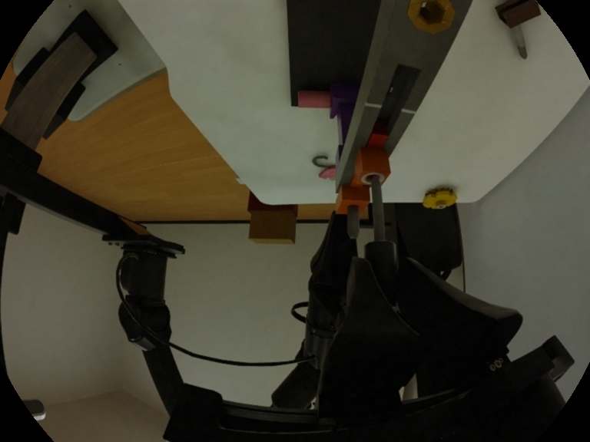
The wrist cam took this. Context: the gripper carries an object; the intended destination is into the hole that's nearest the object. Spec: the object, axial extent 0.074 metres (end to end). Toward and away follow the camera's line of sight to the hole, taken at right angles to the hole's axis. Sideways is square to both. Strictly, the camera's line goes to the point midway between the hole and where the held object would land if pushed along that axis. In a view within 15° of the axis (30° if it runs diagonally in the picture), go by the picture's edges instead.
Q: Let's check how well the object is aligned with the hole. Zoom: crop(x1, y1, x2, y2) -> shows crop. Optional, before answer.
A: crop(330, 150, 430, 250)
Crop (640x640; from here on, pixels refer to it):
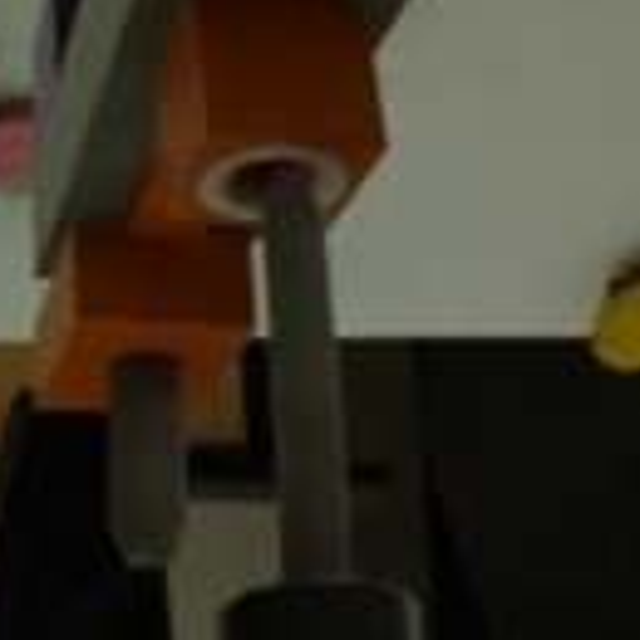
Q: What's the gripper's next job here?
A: Shift the object 1.4 mm left and 6.8 mm to the far side. Then slide it straight in.
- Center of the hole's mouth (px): (273, 185)
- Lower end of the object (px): (286, 169)
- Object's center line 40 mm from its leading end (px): (316, 596)
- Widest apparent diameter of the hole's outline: 103 px
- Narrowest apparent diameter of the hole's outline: 48 px
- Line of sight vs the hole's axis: 62°
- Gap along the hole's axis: 2.1 mm
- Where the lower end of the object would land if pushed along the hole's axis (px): (284, 150)
